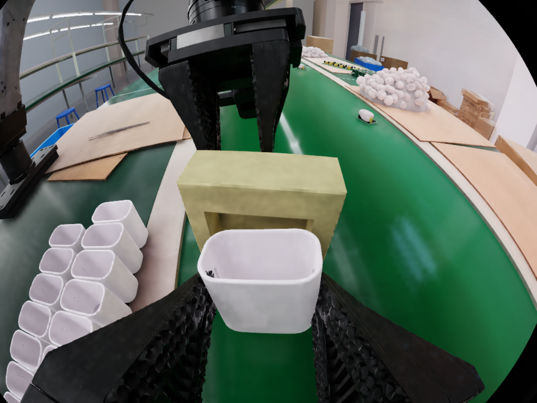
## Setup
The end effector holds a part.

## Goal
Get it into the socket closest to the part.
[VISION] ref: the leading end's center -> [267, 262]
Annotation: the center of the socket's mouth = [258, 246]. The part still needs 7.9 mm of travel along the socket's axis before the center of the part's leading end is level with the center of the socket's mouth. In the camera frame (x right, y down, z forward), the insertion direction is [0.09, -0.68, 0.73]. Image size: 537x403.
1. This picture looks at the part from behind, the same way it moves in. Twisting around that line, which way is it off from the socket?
Counterclockwise.
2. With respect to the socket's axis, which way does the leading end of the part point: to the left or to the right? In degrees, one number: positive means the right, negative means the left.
0
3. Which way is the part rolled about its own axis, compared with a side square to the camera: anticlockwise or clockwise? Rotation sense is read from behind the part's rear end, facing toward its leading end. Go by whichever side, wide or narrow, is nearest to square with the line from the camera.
Anticlockwise
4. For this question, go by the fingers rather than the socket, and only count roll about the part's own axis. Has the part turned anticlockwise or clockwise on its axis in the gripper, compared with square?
Anticlockwise
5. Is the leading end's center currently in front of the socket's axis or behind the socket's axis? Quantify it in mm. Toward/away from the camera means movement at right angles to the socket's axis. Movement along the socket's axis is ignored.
Behind, 0.8 mm
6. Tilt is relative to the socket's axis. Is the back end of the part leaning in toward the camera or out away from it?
toward
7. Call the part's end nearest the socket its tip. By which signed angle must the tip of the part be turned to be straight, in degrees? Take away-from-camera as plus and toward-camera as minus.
-9°
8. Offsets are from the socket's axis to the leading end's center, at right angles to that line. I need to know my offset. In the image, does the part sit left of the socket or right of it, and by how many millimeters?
Right of it, 4.9 mm
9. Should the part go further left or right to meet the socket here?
left
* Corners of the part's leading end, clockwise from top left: [219, 229], [307, 227], [304, 287], [237, 287]
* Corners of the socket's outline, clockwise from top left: [203, 211], [314, 219], [301, 272], [219, 265]
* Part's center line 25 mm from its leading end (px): [262, 310]
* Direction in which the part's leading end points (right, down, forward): [0.07, -0.56, 0.83]
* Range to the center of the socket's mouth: 11.0 cm
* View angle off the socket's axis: 55°
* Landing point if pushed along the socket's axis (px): [268, 249]
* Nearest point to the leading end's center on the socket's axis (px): [256, 260]
